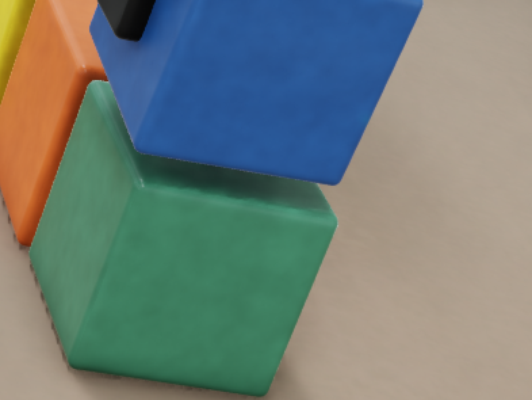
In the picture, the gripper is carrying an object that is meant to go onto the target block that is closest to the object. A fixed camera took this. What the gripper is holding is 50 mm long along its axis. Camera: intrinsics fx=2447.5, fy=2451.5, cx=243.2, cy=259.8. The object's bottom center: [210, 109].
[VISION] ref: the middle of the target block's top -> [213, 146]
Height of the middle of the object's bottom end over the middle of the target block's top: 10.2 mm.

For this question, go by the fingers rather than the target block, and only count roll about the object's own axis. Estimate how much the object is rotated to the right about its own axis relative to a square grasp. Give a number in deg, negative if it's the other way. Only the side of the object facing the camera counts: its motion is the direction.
-1

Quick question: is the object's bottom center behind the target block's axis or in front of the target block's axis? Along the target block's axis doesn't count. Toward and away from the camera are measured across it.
In front

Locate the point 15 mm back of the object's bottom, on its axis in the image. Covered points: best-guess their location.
[234, 53]

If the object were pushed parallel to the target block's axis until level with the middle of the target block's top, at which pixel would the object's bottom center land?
[195, 148]

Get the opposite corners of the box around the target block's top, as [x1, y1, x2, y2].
[89, 75, 343, 220]

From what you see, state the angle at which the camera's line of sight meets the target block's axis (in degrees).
67

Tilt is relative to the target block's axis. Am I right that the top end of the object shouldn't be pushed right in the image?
Yes

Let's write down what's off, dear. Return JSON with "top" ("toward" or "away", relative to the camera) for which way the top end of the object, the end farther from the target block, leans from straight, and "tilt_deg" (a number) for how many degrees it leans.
{"top": "toward", "tilt_deg": 5}

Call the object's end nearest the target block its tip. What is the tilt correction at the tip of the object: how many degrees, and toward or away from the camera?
5° toward the camera

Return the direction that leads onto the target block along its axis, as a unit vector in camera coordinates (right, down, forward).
[-0.34, 0.84, 0.43]

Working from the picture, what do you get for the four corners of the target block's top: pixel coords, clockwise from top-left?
[89, 75], [281, 114], [343, 220], [138, 182]

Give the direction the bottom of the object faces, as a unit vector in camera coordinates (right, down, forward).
[-0.36, 0.78, 0.51]
